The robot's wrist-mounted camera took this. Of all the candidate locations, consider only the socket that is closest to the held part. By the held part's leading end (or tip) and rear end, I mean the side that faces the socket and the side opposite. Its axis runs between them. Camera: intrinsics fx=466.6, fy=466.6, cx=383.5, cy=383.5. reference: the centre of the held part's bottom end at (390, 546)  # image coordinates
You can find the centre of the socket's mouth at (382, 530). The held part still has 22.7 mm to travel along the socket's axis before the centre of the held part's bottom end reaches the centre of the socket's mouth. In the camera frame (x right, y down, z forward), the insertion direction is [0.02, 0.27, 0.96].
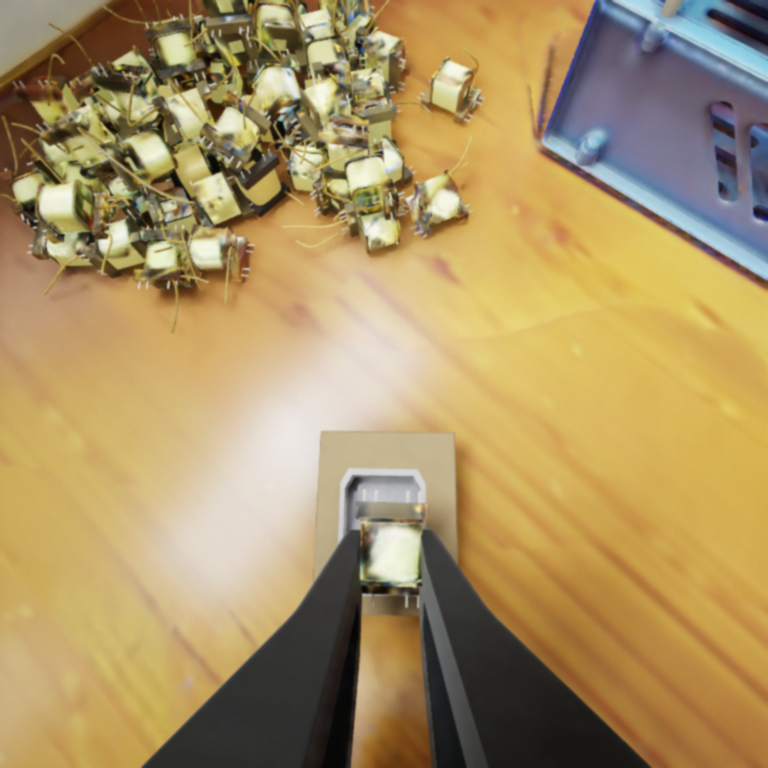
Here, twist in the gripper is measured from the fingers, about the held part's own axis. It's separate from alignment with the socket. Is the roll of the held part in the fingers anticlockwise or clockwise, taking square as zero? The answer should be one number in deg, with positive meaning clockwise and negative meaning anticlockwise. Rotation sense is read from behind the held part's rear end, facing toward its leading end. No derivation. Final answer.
+2
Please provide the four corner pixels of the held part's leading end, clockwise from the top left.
(357, 489), (427, 491), (426, 606), (352, 603)
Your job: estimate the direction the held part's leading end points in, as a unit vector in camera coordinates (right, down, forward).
[0.01, 0.25, 0.97]
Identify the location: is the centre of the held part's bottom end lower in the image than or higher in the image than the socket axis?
Lower
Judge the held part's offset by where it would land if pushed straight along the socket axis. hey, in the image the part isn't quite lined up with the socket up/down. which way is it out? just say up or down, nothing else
down
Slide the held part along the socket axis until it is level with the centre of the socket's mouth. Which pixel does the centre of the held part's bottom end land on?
(391, 540)
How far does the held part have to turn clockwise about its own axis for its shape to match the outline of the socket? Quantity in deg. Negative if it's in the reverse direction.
-1
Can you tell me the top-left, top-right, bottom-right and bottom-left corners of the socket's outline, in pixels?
(345, 474), (420, 475), (421, 589), (341, 587)
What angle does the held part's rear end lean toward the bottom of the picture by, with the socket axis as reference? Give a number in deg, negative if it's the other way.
+1
